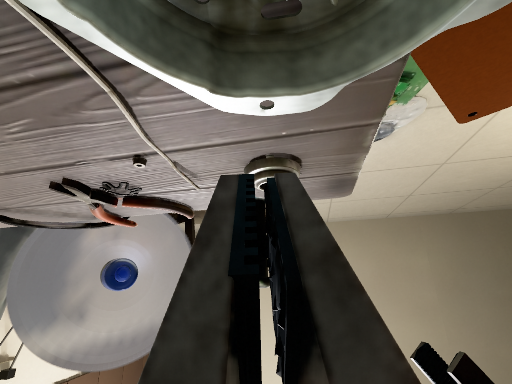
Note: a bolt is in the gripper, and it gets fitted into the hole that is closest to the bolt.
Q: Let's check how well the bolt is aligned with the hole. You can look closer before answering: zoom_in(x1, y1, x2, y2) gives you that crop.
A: zoom_in(140, 80, 420, 360)
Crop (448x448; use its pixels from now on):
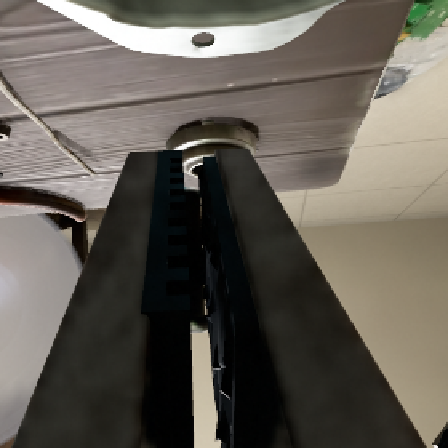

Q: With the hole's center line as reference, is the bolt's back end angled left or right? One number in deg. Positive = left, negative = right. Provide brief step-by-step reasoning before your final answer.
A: Leading end at x=188, y=188
20 mm back along its center line: x=192, y=296
If it were straight, that would be at x=192, y=296
The difference has a component of 0.1 px left
At about 5.61 px/mm, that's 0.1 / 5.61 = 0.0 mm
Its back end leans asin(0.0 / 20) = 0° that way
Final answer: 0

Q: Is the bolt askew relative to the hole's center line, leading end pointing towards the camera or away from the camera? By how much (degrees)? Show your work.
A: If it were straight, the bolt would be seen about 72° from end-on
It's seen about 75° from end-on
Its back end leans 75 - 72 = 3° away from the camera, so its leading end points towards the camera
Final answer: towards, 3 deg

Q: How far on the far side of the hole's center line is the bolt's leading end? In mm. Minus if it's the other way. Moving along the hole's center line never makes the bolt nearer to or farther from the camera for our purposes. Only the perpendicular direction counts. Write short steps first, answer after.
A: Leading end at x=188, y=188, hole at x=203, y=39
Gap along the axis ≈ 26.7 mm
Pushed straight in, it lands at x=184, y=69
Its miss has a component of 28.8 px away from the camera
Scale that way ≈ 2.98 px/mm
Offset = 28.8 / 2.98 = 9.7 mm
Final answer: 9.7
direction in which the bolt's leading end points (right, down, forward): [-0.03, -0.96, 0.28]
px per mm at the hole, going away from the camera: 3.3
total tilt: 3 deg
